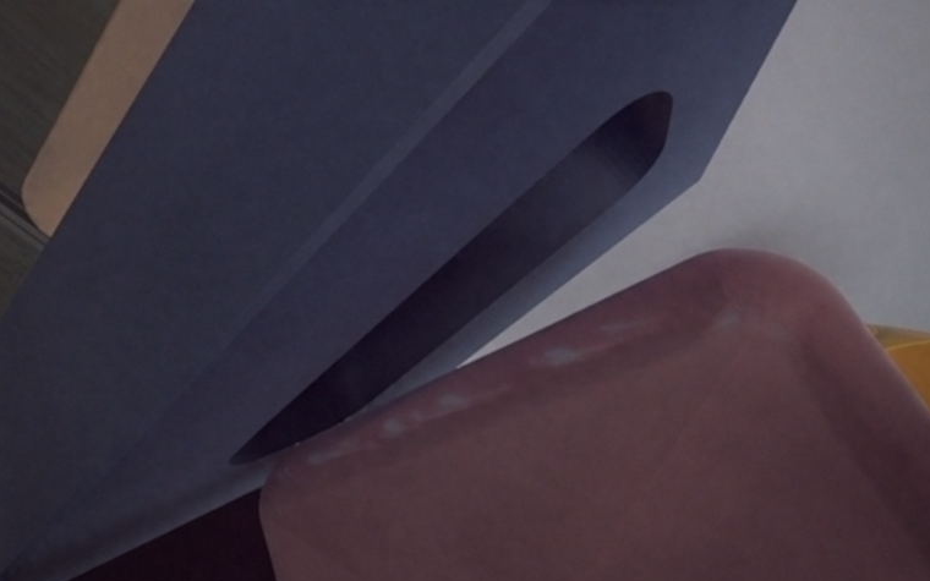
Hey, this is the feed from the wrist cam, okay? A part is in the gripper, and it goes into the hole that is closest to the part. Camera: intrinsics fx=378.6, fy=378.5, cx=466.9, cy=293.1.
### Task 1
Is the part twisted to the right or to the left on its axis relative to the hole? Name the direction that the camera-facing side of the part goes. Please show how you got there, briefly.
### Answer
Across its leading end, its midline runs from (313, 440) to (727, 244)
Matched to the hole, that would run from (308, 442) to (725, 246)
So it's rolled about 2° to the left
Answer: left

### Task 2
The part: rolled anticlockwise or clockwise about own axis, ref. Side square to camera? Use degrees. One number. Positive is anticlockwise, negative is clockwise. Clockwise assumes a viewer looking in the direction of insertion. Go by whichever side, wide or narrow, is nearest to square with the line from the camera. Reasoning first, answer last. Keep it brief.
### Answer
Across its leading end, its midline runs from (313, 440) to (727, 244)
Square to the camera, that would run from (237, 461) to (685, 278)
So it's rolled about 27° anticlockwise
Answer: 27

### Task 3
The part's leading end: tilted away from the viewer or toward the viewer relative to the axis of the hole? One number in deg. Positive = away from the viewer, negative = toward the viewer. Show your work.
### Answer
If it were straight, the part would be seen about 84° from end-on
It's seen about 84° from end-on
Its back end leans 84 - 84 = 0°
Answer: 0
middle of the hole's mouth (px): (437, 320)
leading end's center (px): (470, 366)
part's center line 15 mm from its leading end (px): (512, 472)
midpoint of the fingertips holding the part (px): (583, 567)
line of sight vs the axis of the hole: 75°
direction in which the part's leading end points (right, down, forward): [-0.37, -0.89, 0.28]
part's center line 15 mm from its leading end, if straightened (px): (532, 460)
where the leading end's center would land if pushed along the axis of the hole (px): (438, 319)
